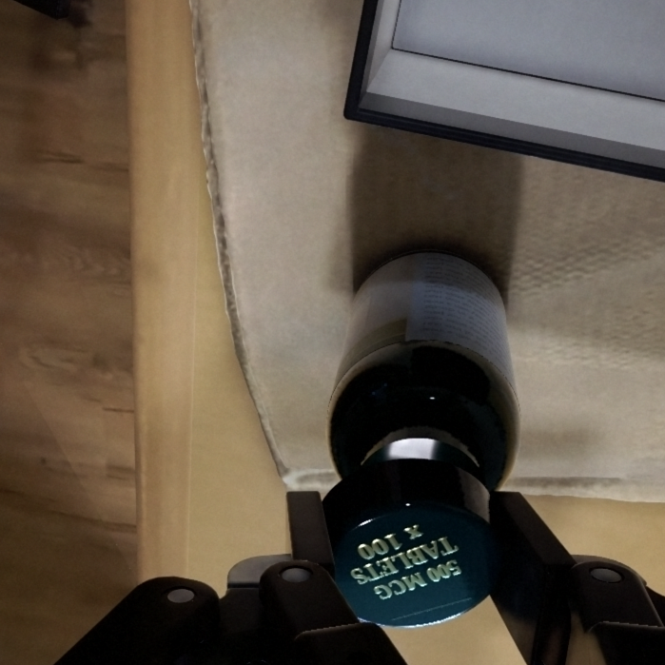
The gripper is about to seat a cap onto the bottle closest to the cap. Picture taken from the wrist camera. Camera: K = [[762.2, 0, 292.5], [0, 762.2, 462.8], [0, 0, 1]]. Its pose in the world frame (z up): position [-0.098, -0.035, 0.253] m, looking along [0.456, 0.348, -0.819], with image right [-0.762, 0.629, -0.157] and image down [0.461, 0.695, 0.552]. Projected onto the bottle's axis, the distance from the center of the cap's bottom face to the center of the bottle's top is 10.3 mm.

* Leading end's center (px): [403, 524]
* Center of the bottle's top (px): [419, 494]
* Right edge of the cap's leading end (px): [494, 520]
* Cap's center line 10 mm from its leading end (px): [408, 558]
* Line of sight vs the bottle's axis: 36°
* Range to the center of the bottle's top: 17.9 cm
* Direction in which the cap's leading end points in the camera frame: [0.01, -0.65, 0.76]
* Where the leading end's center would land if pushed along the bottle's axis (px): [405, 497]

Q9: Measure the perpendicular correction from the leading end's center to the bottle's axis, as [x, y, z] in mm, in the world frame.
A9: [-3.1, 1.1, 0.0]

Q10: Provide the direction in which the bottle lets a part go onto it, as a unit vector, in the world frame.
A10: [0.00, 0.00, -1.00]

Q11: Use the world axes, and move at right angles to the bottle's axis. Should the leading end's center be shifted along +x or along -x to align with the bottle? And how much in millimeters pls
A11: 3.1 mm -x

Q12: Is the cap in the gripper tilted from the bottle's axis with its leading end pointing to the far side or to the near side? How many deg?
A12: 7° to the near side

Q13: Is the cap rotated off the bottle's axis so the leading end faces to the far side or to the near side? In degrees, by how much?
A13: 7° to the near side

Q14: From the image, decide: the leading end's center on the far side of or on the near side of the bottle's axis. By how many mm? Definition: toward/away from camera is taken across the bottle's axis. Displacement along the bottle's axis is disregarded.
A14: 1.0 mm to the far side

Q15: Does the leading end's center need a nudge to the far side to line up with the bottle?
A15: No

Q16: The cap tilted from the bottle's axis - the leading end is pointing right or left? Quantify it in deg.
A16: 8° left

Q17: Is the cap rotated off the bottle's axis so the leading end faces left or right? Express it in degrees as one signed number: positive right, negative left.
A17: -8
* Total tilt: 11°
